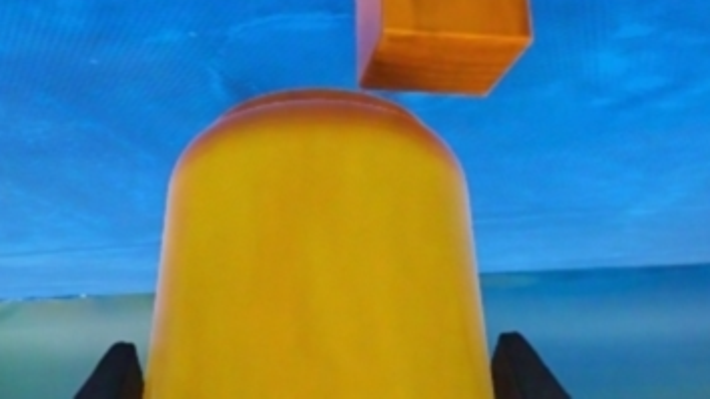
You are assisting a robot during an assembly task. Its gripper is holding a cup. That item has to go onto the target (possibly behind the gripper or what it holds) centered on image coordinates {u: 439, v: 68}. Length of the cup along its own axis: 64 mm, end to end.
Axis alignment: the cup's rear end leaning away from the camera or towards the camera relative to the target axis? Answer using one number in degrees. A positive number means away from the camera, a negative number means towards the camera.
-9
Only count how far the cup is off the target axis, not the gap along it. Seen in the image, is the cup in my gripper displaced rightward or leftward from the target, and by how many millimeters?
Leftward, 22 mm
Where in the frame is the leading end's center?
(318, 144)
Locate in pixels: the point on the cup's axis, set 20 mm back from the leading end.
(318, 254)
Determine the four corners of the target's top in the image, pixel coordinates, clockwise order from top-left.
(382, 32), (536, 41), (487, 98), (355, 91)
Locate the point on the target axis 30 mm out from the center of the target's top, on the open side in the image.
(449, 236)
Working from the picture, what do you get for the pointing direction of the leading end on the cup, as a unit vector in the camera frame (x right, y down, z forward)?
[0.00, -0.86, 0.51]
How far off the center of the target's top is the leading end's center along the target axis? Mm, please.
13 mm
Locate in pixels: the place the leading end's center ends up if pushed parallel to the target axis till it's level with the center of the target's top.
(318, 74)
